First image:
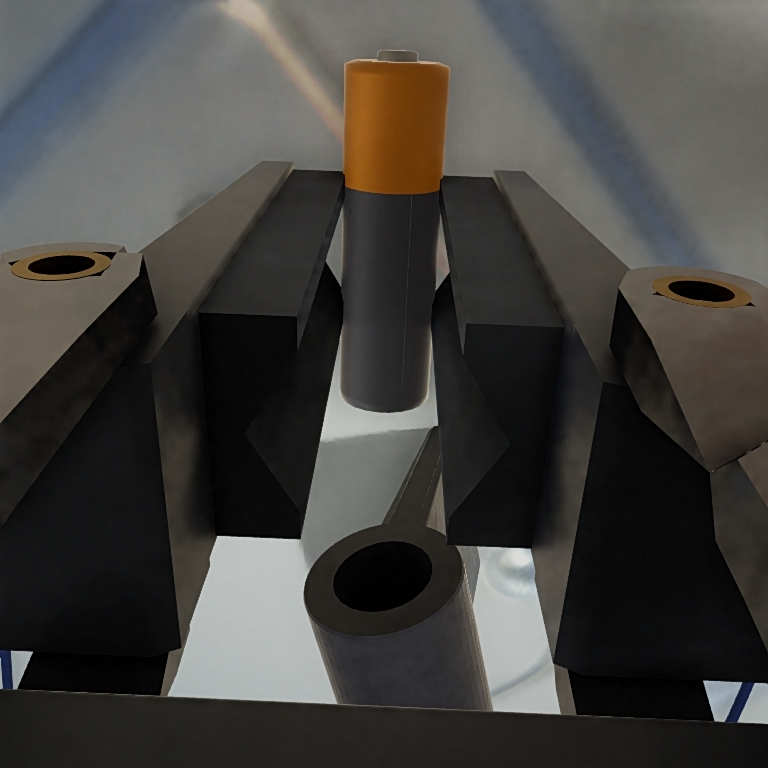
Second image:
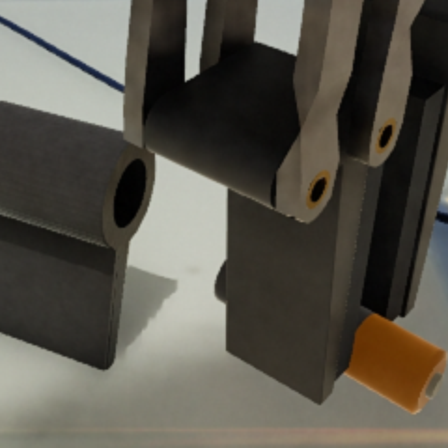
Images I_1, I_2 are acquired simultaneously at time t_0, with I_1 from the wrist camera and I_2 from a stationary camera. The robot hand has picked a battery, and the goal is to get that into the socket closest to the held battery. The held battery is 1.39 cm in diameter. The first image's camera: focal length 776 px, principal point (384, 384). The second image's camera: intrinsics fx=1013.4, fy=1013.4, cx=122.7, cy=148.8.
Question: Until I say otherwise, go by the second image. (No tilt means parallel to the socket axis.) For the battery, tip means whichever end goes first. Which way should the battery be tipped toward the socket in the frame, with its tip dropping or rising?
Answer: dropping
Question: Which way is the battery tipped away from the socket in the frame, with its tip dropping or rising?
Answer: rising
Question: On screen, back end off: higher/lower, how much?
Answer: Lower, 11°
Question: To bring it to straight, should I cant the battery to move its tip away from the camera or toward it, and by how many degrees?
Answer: Tip toward the camera, 8°
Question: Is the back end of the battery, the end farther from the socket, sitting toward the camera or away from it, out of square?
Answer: Toward the camera
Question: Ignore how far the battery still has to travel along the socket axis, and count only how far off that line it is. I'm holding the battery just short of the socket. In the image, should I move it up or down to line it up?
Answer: up
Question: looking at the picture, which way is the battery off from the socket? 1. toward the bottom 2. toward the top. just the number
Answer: 1
